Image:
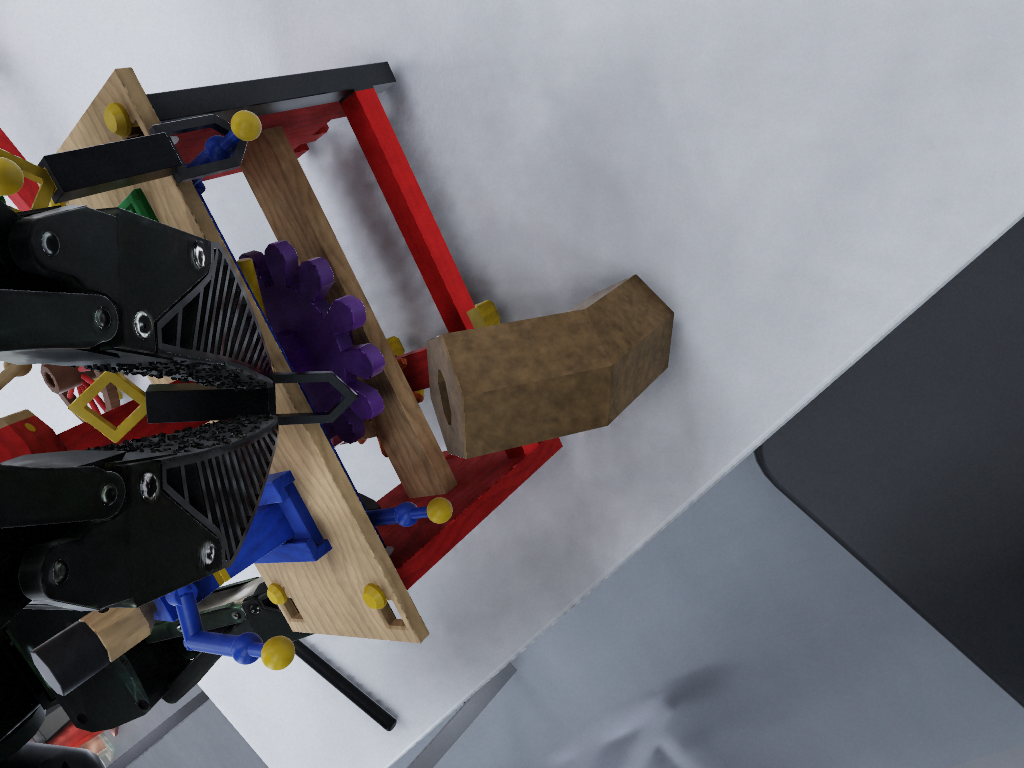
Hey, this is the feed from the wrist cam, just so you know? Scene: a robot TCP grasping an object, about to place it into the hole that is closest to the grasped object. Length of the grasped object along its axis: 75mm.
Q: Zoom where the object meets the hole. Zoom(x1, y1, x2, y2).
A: zoom(80, 160, 490, 570)
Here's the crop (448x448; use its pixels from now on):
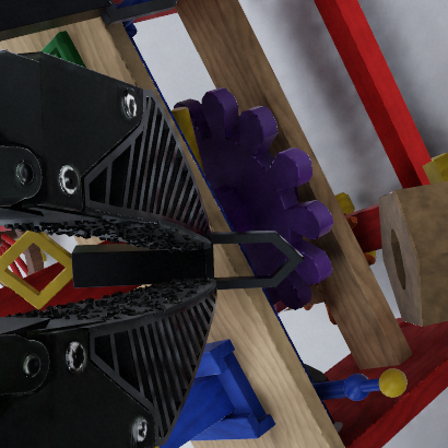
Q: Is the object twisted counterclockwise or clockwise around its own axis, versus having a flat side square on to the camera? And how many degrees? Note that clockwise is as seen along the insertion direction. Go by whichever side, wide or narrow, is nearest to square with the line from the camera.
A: Clockwise, 16°
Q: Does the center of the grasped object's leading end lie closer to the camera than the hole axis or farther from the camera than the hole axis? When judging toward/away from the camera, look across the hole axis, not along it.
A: Closer
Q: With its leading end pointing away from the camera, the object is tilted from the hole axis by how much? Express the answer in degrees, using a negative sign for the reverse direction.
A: 2
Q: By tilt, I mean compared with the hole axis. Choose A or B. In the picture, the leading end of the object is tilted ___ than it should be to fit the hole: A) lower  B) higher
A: A
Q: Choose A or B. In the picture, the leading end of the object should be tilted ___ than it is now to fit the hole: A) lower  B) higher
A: B
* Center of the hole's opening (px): (398,259)
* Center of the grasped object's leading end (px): (303,257)
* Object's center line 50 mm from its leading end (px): (102,265)
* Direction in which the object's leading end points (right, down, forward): [0.94, -0.03, 0.33]
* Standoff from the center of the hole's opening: 26.4 mm
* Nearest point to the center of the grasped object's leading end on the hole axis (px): (306,278)
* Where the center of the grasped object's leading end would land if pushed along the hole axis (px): (396,239)
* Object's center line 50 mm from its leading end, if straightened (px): (106,296)
